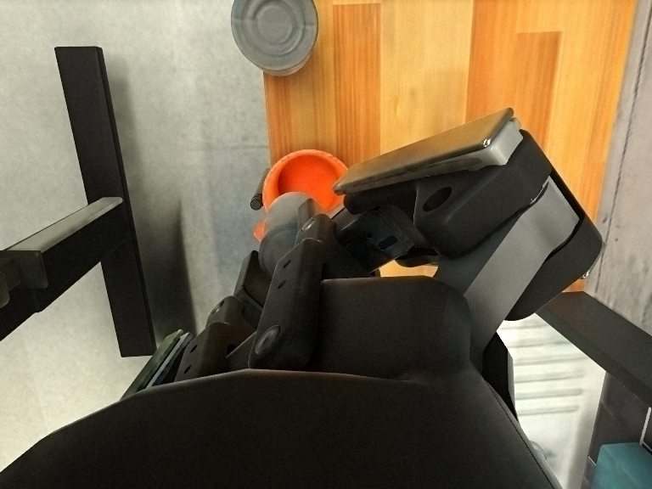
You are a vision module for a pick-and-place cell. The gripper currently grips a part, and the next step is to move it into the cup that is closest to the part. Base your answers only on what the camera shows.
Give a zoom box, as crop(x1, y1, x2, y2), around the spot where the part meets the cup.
crop(190, 130, 430, 370)
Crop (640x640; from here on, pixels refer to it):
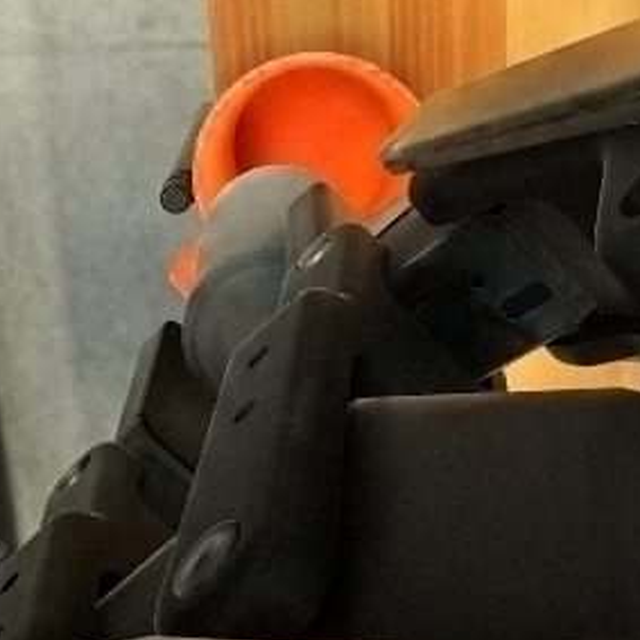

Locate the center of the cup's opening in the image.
[318, 179]

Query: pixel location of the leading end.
[279, 237]

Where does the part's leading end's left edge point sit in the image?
[204, 239]

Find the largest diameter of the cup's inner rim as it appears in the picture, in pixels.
234 px

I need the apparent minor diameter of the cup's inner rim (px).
227 px

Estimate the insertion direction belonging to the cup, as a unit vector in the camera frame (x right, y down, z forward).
[-0.07, -0.33, 0.94]

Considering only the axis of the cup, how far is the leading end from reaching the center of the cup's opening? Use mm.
Unclear from nearly end-on: about 42 to 69 mm. A side view would help.

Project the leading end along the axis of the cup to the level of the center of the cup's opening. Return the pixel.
[278, 176]

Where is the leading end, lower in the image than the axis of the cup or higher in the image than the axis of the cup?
higher

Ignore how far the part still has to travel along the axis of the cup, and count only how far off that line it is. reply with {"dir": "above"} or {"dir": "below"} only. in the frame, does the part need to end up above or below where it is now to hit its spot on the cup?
{"dir": "below"}
